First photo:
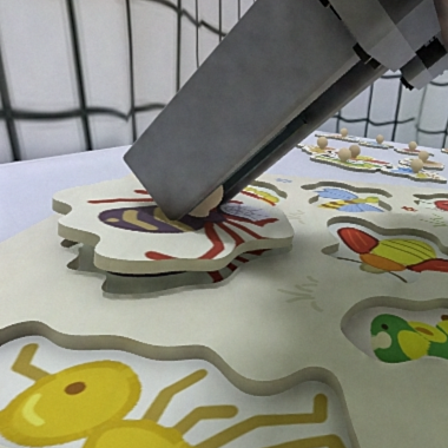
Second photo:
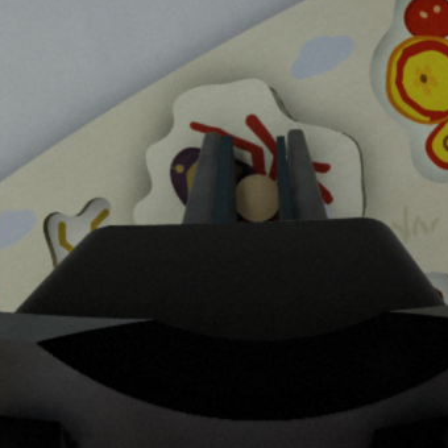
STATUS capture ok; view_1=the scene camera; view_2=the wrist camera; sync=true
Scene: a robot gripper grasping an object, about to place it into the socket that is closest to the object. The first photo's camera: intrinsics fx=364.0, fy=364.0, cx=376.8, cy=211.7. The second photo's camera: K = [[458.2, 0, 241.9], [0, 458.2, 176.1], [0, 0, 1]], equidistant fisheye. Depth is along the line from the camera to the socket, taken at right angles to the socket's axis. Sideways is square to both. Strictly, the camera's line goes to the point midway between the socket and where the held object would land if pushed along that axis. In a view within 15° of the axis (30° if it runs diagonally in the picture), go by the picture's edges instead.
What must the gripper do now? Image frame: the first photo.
Swing the object's back end 7 deg left and 4 deg farther from the camera, pivoting on its leading end. Move the object 0.0007 m right and 0.0037 m farther from the camera. Then guide it straight in.
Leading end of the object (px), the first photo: [188, 223]
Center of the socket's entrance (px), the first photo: [190, 242]
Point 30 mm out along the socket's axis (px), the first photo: [190, 150]
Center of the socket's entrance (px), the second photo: [260, 188]
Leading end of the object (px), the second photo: [248, 192]
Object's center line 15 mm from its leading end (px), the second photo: [246, 196]
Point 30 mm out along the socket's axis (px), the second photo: [256, 177]
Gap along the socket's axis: 0.0077 m
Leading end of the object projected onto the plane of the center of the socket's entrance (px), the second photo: [249, 194]
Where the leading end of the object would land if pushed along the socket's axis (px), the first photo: [188, 246]

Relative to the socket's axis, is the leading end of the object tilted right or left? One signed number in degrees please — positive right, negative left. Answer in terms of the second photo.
-1

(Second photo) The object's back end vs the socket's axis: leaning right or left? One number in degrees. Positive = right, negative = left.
1
